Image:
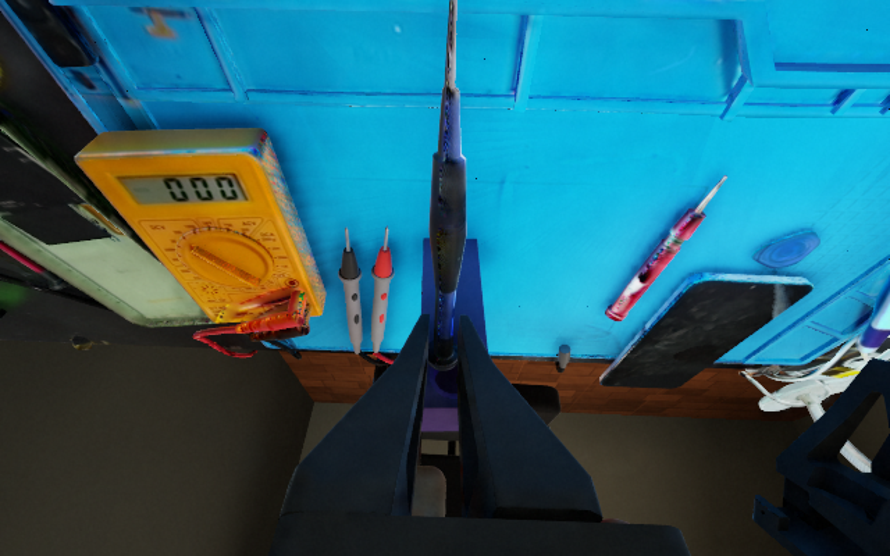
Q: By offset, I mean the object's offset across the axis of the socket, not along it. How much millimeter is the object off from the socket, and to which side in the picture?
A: 5.0 mm to the left
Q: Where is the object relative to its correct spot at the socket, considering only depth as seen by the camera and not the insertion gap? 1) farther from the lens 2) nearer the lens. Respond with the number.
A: 1
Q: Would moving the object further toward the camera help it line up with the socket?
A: Yes
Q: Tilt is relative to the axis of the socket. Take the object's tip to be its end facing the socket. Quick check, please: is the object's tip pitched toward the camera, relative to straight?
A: Yes
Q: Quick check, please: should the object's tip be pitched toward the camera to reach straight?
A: No
